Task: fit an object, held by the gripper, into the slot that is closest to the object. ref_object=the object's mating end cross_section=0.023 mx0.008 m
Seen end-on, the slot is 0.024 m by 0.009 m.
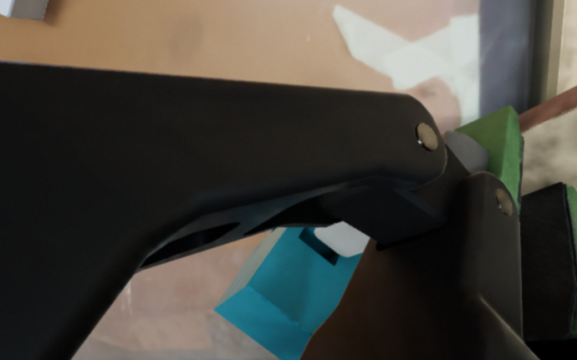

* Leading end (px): (330, 238)

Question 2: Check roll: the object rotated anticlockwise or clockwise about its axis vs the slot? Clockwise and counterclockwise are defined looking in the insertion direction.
Anticlockwise

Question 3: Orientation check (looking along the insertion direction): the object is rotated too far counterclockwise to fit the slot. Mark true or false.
True
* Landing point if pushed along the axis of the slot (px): (321, 245)

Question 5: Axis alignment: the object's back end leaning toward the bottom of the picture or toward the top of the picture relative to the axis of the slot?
Down

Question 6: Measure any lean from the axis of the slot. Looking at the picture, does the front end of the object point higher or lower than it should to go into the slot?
higher
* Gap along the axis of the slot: 9.8 mm
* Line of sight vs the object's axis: 36°

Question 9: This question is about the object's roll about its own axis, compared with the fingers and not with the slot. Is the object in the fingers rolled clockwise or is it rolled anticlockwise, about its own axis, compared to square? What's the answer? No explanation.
Anticlockwise

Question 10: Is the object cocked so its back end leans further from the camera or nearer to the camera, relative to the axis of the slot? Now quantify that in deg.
Further, 1°

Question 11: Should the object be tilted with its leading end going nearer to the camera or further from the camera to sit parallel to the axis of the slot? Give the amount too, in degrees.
Further, 1°
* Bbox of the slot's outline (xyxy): [297, 222, 342, 266]
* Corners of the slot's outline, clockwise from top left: (307, 222), (342, 250), (334, 266), (297, 237)

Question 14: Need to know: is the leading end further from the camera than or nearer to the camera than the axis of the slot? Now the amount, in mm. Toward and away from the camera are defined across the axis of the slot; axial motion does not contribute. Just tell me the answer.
0.0 mm
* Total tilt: 7°
